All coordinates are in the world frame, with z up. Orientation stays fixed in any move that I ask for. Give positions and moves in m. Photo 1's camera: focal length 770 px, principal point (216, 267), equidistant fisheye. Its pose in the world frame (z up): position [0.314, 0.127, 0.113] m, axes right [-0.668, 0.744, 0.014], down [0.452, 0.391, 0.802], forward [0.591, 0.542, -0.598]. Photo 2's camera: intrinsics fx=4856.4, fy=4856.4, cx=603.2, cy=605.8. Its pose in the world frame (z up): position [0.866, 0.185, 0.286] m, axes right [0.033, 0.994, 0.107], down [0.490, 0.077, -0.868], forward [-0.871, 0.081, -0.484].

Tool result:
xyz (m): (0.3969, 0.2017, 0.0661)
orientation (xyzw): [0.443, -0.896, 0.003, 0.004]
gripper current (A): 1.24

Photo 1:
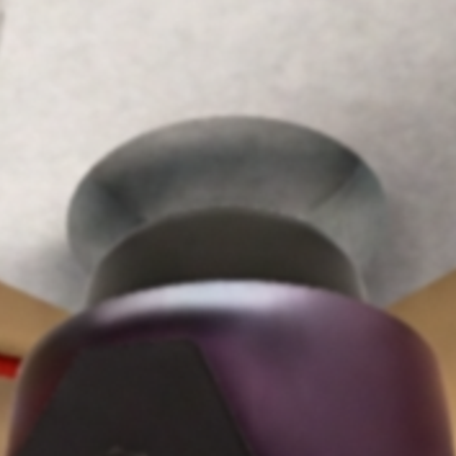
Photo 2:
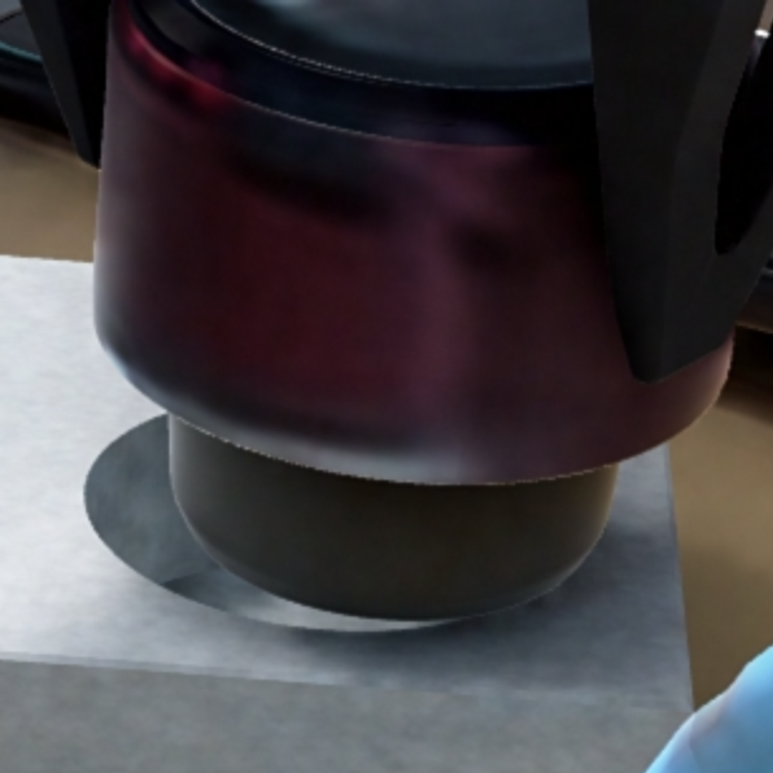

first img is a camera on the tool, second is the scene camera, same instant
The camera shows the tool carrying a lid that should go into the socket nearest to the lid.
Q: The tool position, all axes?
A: (0.3969, 0.2017, 0.0661)
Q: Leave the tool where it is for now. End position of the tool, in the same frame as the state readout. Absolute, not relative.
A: (0.3969, 0.2017, 0.0661)
